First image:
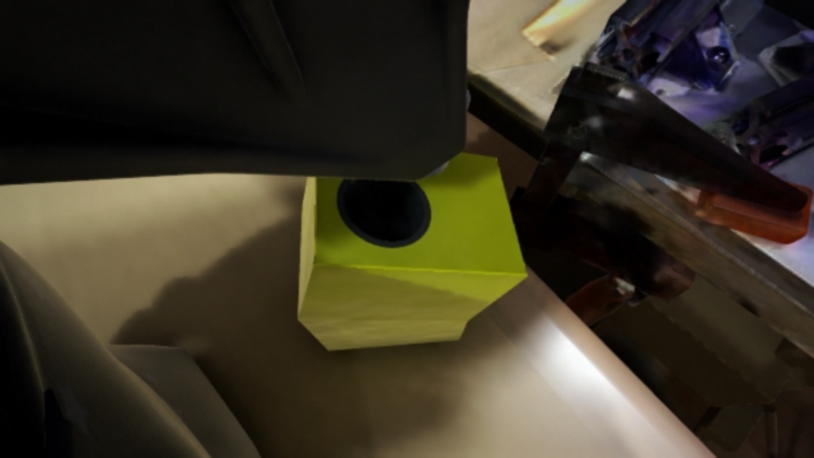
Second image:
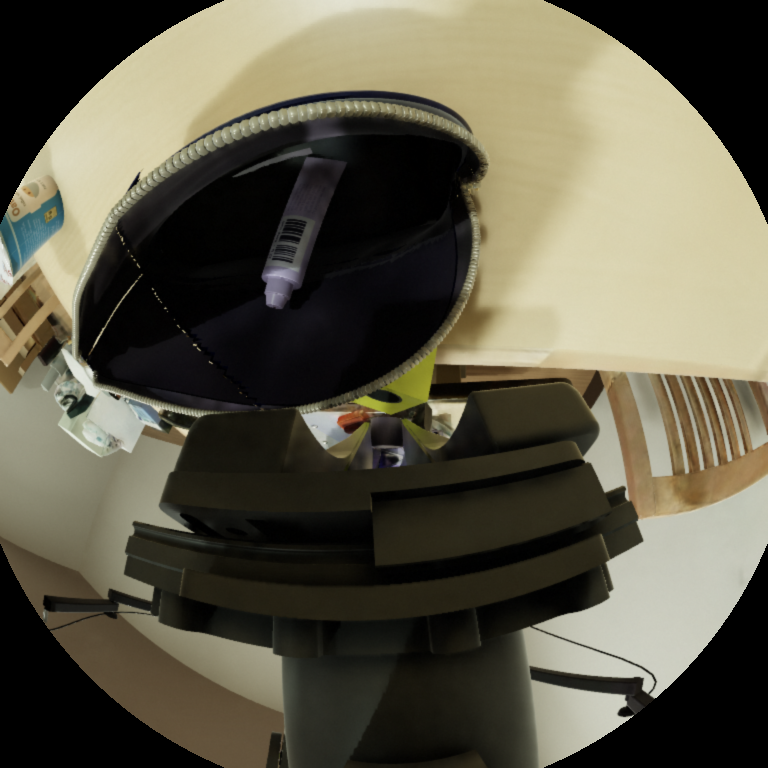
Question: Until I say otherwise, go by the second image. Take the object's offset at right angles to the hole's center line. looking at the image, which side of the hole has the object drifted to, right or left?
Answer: right
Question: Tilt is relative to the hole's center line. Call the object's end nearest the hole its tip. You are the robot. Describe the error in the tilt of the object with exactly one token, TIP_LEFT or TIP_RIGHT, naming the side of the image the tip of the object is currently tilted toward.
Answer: TIP_LEFT
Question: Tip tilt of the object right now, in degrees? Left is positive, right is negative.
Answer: +12°
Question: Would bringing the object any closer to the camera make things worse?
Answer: No
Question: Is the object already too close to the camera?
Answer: No
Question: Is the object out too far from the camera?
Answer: Yes
